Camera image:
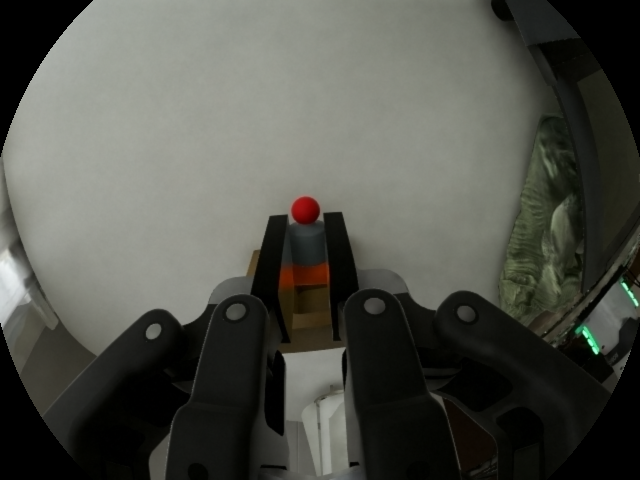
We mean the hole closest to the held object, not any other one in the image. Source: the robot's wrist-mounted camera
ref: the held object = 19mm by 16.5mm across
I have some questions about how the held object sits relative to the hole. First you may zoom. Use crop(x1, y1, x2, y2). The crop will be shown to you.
crop(210, 150, 450, 390)
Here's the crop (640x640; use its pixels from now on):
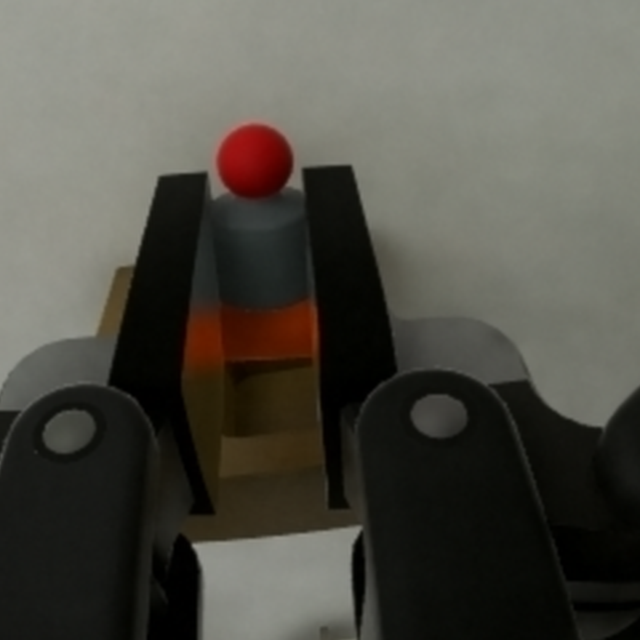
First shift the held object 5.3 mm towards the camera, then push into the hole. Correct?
Not yet. That move goes the wrong way. Tilt the held object's rear end 8.4° left and 5.0° towards the camera, pivoting on its leading end. Shift the held object 5.3 mm away from the camera. Then push it straight in.
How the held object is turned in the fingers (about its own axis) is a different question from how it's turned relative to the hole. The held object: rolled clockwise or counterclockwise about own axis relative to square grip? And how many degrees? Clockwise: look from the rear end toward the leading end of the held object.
clockwise, 1.2°
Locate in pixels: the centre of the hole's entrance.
(279, 375)
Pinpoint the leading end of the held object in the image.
(269, 326)
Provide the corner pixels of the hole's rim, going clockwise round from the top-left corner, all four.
(220, 335), (337, 317), (351, 422), (212, 441)
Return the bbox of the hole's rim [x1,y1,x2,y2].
[212, 317, 351, 441]
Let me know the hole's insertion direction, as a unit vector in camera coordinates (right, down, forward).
[0.18, 0.81, 0.56]
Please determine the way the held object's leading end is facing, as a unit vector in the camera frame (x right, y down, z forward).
[0.06, 0.88, 0.47]
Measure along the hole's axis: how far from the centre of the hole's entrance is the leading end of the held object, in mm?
16.1 mm
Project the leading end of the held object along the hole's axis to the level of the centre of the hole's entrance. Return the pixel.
(290, 396)
